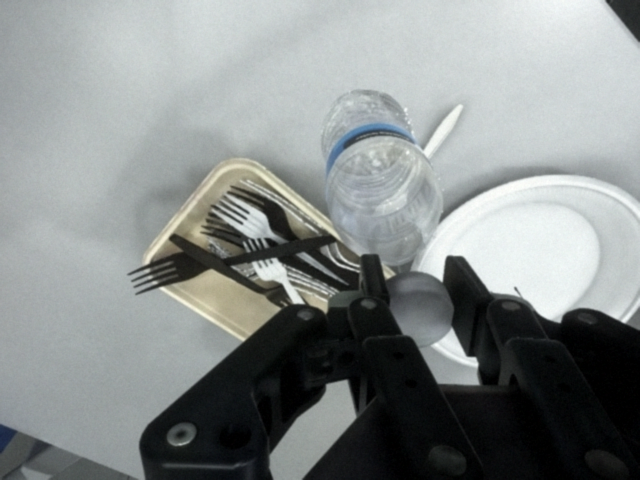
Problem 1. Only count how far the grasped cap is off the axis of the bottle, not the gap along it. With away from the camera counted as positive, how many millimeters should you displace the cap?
-6 mm
